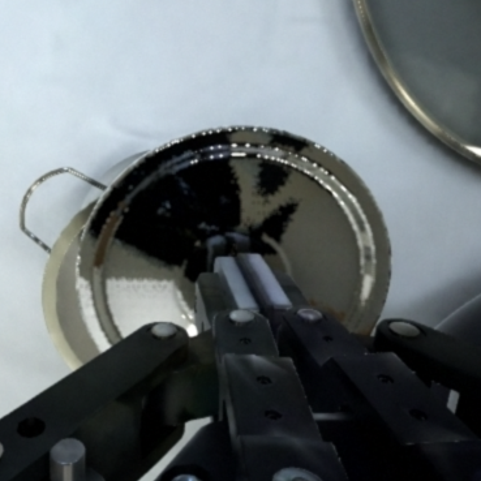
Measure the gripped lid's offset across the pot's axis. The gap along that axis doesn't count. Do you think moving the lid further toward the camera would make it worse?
Yes
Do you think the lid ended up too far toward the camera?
Yes
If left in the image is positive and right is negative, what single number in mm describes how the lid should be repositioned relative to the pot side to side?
+20.2 mm
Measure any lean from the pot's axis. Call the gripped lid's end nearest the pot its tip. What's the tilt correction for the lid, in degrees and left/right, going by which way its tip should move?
3.1° right
